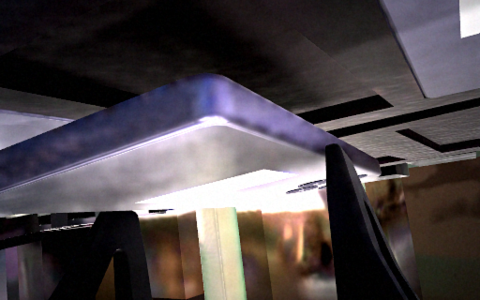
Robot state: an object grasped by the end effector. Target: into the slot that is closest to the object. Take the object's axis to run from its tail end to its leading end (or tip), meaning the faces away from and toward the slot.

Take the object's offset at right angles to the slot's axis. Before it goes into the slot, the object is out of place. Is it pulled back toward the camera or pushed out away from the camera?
Pulled back
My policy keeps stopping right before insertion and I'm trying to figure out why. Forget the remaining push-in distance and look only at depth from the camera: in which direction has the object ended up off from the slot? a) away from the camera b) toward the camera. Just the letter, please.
b
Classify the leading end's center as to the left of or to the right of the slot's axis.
left
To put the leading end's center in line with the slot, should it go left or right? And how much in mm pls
right, 7 mm
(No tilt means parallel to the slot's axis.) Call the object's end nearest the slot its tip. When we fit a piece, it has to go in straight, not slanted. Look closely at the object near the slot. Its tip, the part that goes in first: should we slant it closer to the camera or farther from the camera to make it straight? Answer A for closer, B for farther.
A
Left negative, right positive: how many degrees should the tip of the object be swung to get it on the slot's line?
4°
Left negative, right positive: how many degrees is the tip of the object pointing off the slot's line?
-4°
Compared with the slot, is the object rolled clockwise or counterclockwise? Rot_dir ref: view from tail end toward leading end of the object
clockwise
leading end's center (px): [235, 165]
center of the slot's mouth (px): [245, 96]
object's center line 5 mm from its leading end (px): [237, 179]
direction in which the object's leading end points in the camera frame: [-0.18, -0.96, 0.20]
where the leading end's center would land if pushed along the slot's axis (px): [226, 95]
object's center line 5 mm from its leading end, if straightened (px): [237, 179]
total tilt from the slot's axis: 5 deg
